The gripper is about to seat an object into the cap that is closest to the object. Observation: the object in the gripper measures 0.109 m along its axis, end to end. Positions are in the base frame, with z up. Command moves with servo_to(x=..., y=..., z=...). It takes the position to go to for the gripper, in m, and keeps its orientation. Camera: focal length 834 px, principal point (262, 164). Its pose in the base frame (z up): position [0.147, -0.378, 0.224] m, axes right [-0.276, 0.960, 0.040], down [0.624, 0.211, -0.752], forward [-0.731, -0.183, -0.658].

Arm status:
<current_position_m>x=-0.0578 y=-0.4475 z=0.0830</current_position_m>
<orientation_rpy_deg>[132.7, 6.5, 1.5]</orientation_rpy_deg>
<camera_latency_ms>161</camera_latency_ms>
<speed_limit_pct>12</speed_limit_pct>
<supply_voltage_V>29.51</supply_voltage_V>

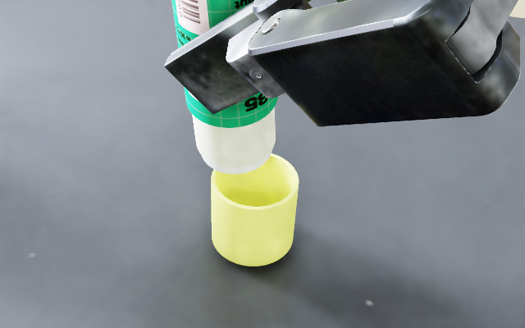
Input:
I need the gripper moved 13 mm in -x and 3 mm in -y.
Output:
servo_to(x=-0.0708, y=-0.4505, z=0.0830)

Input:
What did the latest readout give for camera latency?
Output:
161 ms

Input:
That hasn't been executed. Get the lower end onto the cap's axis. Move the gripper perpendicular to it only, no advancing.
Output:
servo_to(x=-0.0547, y=-0.4397, z=0.0830)
